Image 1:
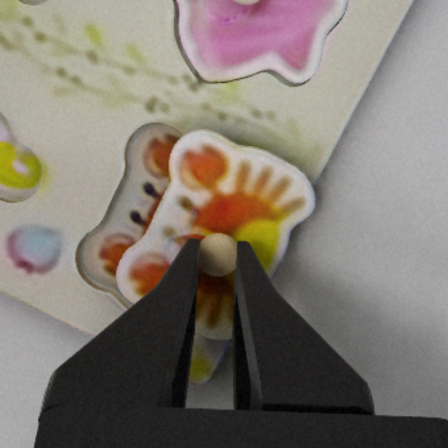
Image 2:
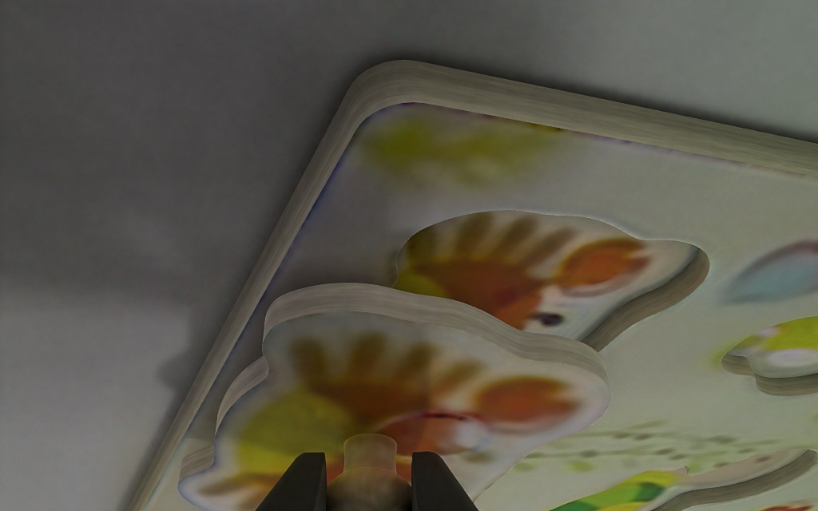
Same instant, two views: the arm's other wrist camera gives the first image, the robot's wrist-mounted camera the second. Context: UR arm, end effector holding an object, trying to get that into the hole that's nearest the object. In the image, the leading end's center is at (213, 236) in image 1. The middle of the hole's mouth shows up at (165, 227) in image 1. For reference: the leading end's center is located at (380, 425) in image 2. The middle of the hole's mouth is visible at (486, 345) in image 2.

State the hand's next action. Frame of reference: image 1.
Tilt the object's back end 7.7° left and 5.8° up in the image, pivoting on its leading end. Move the object 16 mm left and 1 mm up in the image. Then push it straight in.
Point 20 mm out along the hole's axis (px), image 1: (151, 240)
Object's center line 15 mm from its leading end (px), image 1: (213, 252)
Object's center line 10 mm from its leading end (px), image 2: (379, 497)
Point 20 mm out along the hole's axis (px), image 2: (516, 483)
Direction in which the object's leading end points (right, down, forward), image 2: [-0.01, -0.78, 0.62]
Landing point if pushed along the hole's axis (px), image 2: (371, 360)
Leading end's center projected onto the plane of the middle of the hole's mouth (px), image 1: (218, 230)
